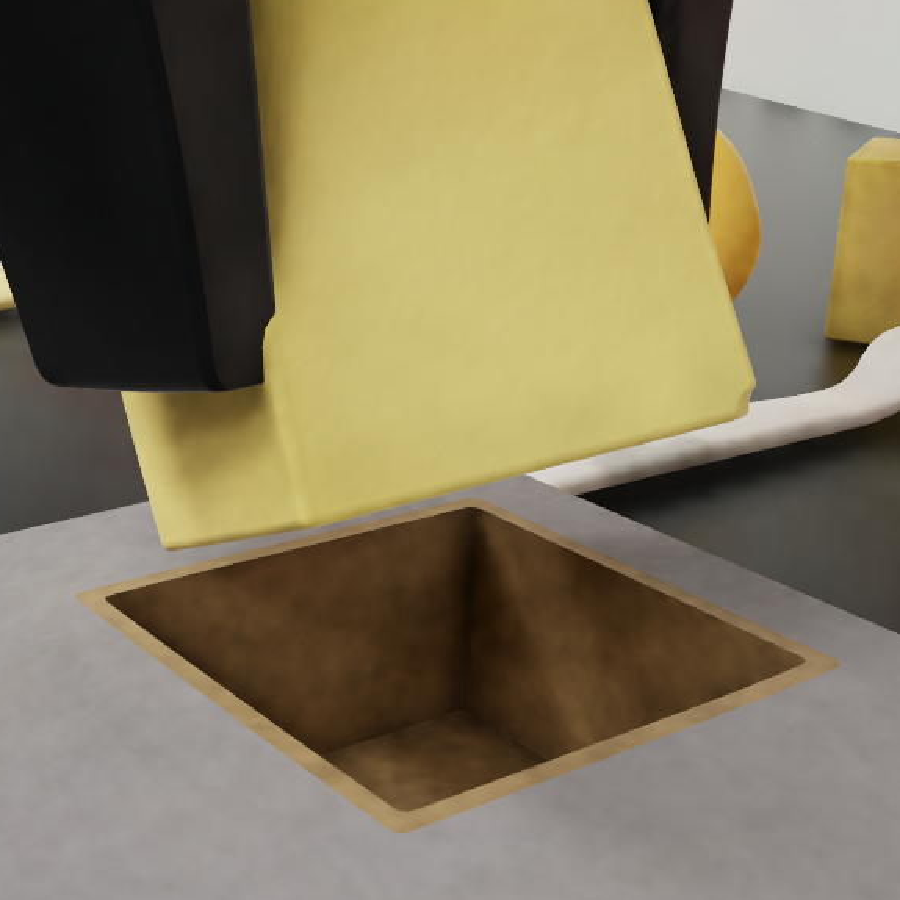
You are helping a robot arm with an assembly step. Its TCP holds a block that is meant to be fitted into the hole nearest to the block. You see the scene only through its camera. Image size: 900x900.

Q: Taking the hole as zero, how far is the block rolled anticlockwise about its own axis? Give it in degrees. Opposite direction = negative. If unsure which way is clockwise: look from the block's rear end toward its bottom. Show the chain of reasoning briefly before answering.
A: Across its bottom, its midline runs from [221, 544] to [634, 439]
Matched to the hole, that would run from [242, 540] to [606, 445]
So it's rolled about 12° clockwise
So: -12
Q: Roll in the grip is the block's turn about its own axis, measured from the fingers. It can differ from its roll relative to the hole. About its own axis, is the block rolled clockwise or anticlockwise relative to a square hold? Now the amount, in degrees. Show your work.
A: Across its bottom, its midline runs from [221, 544] to [634, 439]
Square in the fingers, that would run from [242, 540] to [605, 445]
So it's rolled about 13° clockwise
So: 13° clockwise
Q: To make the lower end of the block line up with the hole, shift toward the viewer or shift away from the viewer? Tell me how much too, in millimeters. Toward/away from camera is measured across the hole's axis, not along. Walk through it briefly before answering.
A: Bottom at [438, 489], hole at [443, 628]
Gap along the axis ≈ 11.6 mm
Pushed straight in, it lands at [433, 630]
Its miss has a component of 2.8 px toward the viewer
Scale that way ≈ 5.65 px/mm
Offset = 2.8 / 5.65 = 0.5 mm
So: 0.5 mm away
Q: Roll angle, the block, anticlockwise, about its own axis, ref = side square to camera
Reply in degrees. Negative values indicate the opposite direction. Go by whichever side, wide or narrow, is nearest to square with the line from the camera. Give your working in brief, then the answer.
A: Across its bottom, its midline runs from [221, 544] to [634, 439]
Square to the camera, that would run from [214, 543] to [667, 433]
So it's rolled about 24° anticlockwise
So: 24
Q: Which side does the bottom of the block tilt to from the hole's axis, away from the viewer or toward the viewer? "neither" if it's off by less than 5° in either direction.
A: toward
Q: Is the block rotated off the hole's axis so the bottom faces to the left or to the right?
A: right
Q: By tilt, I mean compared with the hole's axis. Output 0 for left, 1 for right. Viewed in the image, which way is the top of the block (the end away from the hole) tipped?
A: 0
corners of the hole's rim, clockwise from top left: [100, 597], [468, 501], [811, 661], [404, 821]
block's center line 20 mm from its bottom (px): [374, 226]
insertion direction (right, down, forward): [-0.01, 0.94, 0.35]
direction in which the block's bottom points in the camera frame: [0.24, 0.97, 0.00]
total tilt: 25°
